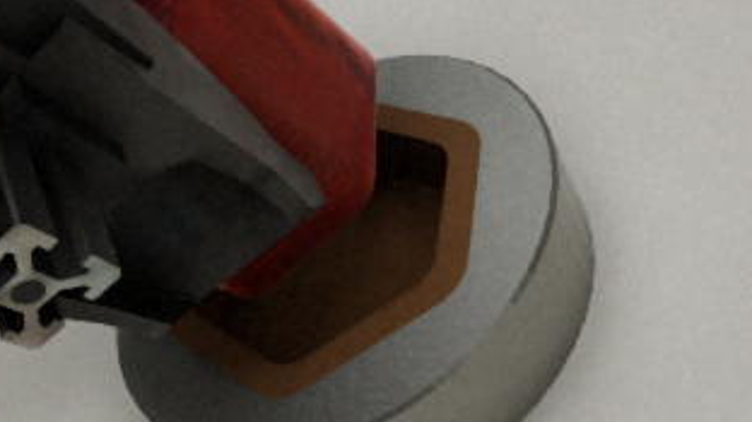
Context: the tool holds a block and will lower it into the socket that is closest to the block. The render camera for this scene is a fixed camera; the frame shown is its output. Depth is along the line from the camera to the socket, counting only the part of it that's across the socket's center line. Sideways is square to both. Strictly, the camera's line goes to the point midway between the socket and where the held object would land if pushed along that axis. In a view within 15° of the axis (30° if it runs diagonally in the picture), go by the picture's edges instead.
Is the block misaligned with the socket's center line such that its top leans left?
Yes

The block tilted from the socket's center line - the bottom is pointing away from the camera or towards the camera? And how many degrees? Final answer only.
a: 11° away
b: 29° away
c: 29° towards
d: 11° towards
a

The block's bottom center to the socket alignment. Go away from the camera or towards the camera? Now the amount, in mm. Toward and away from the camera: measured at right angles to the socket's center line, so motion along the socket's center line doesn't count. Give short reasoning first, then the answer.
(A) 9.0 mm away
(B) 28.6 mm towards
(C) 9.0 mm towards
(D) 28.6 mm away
Bottom at (266, 160), socket at (312, 232)
Gap along the axis ≈ 8.9 mm
Pushed straight in, it lands at (295, 198)
Its miss has a component of 37.6 px away from the camera
Scale that way ≈ 4.19 px/mm
Offset = 37.6 / 4.19 = 9.0 mm
Answer: C

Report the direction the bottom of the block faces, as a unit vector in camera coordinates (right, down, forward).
[0.60, 0.27, 0.75]

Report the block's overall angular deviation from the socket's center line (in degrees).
18
